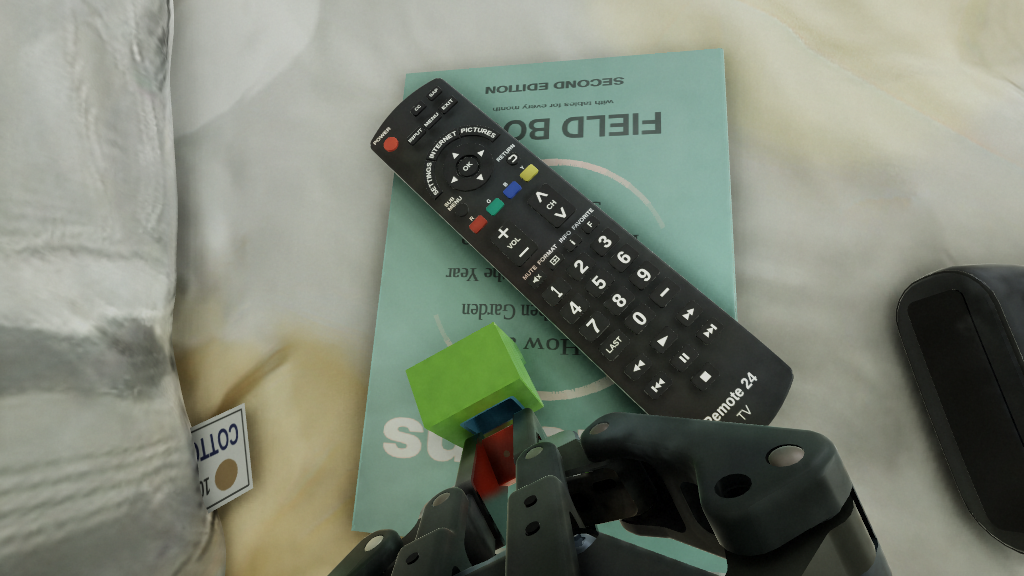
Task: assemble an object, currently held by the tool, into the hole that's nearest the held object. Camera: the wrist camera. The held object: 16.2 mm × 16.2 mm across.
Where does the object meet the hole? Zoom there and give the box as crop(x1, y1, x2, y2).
crop(430, 350, 560, 480)
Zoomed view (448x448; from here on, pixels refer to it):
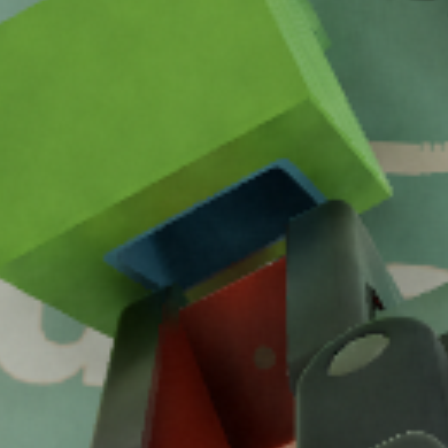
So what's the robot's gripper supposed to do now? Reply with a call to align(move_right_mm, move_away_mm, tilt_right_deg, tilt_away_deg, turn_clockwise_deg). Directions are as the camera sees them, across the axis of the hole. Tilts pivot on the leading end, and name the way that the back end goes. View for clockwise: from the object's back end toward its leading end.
align(-0.3, -7.7, 0, -8, 0)
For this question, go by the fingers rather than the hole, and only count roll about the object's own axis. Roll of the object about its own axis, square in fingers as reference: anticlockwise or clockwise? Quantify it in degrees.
0 deg
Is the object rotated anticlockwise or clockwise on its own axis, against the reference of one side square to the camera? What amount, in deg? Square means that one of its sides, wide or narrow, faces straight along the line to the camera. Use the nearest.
10 deg anticlockwise
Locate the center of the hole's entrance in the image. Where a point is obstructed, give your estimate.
(223,232)
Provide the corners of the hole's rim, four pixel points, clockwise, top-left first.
(111,254), (278,163), (326,212), (173,295)
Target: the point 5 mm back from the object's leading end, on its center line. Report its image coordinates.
(270,333)
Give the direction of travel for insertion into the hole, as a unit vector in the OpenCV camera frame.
[-0.40, -0.74, 0.54]
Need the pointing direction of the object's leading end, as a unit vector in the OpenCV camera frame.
[-0.40, -0.81, 0.43]
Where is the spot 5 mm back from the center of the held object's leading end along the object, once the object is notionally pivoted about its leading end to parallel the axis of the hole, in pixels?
(270,332)
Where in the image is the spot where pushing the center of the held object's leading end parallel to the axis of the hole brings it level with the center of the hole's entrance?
(237,255)
